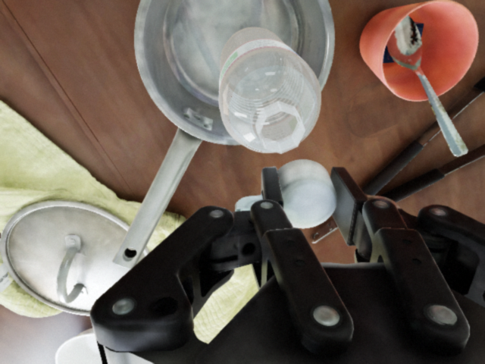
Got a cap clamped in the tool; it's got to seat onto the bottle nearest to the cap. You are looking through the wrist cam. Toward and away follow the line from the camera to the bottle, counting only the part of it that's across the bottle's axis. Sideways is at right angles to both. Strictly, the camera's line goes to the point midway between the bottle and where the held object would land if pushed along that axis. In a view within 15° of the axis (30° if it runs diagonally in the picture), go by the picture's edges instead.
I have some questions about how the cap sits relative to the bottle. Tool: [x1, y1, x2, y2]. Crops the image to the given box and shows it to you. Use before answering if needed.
[190, 50, 380, 240]
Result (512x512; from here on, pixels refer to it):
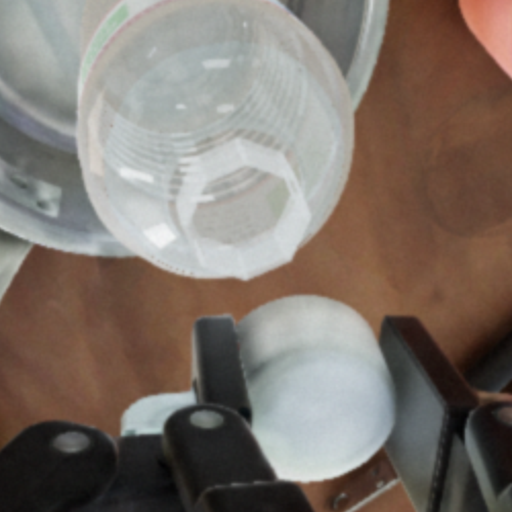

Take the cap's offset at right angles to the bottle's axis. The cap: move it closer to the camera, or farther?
Closer

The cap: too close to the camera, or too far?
Too far
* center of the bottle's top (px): (246, 221)
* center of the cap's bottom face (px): (297, 366)
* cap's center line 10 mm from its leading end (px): (306, 396)
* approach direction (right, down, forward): [-0.05, -0.49, 0.87]
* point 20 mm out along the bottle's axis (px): (263, 264)
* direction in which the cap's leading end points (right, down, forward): [-0.01, -0.52, 0.85]

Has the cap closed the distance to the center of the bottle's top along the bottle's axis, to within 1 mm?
no
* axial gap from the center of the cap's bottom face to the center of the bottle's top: 0.0167 m
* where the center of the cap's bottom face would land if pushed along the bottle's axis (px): (281, 324)
